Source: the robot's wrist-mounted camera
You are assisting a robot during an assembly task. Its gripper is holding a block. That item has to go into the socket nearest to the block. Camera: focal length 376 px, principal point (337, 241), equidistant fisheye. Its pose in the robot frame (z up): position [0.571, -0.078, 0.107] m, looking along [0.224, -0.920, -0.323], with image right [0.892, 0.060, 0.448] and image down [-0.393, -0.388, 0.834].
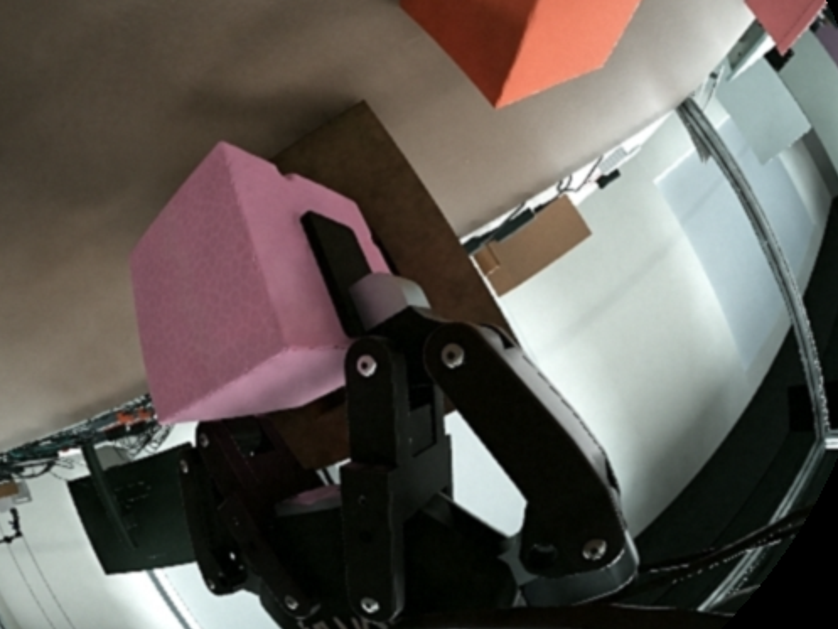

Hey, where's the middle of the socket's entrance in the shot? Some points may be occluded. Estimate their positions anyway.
(344, 325)
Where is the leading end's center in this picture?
(327, 307)
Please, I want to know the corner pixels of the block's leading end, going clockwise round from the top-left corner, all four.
(256, 280), (355, 200), (427, 342), (300, 406)
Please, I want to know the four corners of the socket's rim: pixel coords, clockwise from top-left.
(256, 295), (373, 225), (446, 355), (315, 420)
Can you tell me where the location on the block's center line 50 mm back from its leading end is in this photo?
(220, 298)
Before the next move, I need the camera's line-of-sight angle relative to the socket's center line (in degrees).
16 deg
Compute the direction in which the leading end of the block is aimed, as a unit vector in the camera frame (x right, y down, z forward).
[0.58, 0.18, 0.79]
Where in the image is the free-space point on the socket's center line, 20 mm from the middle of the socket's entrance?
(329, 326)
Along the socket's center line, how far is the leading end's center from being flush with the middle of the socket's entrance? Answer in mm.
Can't tell exactly from this far: roughly 3 to 19 mm. A closer look would settle it.
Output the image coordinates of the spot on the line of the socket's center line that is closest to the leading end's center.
(334, 325)
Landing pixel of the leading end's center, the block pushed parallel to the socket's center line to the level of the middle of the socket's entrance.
(337, 308)
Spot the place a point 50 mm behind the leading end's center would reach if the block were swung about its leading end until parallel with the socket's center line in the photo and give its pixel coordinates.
(265, 299)
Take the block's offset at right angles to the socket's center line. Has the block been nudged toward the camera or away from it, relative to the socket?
Away from it
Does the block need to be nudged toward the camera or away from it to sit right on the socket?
Toward it
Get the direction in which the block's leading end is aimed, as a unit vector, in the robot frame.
[0.63, -0.76, 0.16]
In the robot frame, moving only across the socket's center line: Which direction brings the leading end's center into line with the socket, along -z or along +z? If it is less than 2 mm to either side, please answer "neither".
+z
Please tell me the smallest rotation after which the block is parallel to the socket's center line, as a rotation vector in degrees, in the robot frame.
[8, 4, -16]
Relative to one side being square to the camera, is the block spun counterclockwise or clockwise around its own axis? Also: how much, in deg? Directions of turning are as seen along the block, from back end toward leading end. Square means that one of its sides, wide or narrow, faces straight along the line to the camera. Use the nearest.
Counterclockwise, 32 deg
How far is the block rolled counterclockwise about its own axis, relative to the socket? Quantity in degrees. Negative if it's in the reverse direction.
-1
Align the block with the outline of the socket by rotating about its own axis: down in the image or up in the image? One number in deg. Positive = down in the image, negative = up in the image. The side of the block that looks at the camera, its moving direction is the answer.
-1
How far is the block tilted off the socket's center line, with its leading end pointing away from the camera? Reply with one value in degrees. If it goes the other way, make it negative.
-19
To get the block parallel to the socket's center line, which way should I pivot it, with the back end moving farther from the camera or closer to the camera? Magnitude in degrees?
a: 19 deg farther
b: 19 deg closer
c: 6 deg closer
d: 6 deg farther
b
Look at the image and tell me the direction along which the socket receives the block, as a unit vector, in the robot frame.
[0.39, -0.92, 0.00]
